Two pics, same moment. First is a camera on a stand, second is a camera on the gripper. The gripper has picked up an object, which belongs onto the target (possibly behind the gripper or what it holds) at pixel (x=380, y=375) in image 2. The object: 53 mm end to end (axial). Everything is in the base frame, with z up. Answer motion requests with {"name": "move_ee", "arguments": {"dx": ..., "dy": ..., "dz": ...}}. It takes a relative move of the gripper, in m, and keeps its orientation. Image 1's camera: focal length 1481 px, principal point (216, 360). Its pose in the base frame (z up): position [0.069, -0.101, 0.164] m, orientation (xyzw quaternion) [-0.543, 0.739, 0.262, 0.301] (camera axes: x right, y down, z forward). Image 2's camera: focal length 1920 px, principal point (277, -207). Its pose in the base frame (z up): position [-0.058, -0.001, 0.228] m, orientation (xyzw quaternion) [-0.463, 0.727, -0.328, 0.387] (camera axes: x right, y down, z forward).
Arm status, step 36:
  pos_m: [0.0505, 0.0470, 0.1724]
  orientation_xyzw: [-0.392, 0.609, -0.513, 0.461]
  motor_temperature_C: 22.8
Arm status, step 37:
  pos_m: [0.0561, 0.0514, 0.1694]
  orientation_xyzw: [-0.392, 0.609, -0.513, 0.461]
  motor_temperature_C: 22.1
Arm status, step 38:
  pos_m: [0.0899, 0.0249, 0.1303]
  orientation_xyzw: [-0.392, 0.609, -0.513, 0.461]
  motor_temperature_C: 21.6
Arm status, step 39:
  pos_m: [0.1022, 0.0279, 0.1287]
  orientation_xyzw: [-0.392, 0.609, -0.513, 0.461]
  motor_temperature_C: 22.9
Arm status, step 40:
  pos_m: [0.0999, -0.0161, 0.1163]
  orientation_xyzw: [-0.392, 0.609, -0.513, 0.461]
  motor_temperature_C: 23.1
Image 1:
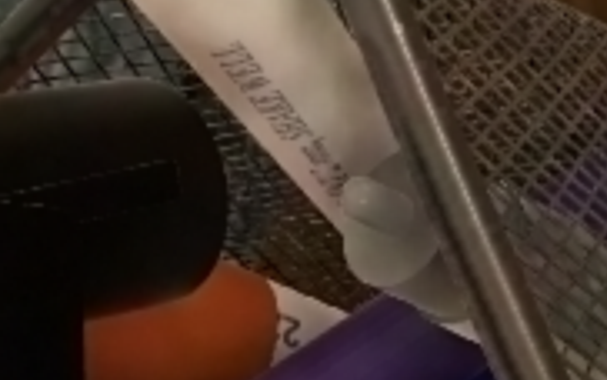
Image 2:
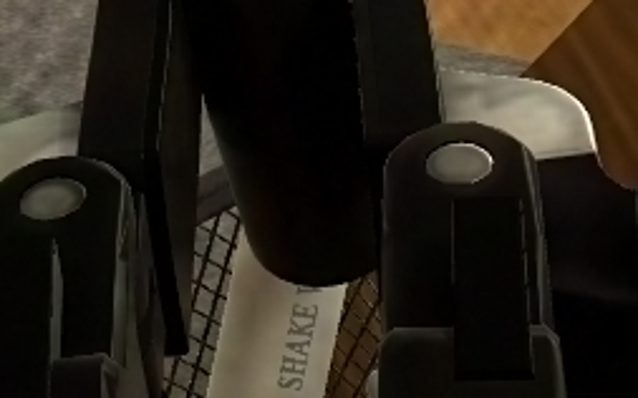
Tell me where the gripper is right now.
[0.0999, -0.0161, 0.1163]
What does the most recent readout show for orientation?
[-0.392, 0.609, -0.513, 0.461]
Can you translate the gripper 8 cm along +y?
{"name": "move_ee", "arguments": {"dx": 0.0000, "dy": 0.0800, "dz": 0.0000}}
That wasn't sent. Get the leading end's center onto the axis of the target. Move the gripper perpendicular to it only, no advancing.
{"name": "move_ee", "arguments": {"dx": -0.0001, "dy": 0.0002, "dz": 0.0000}}
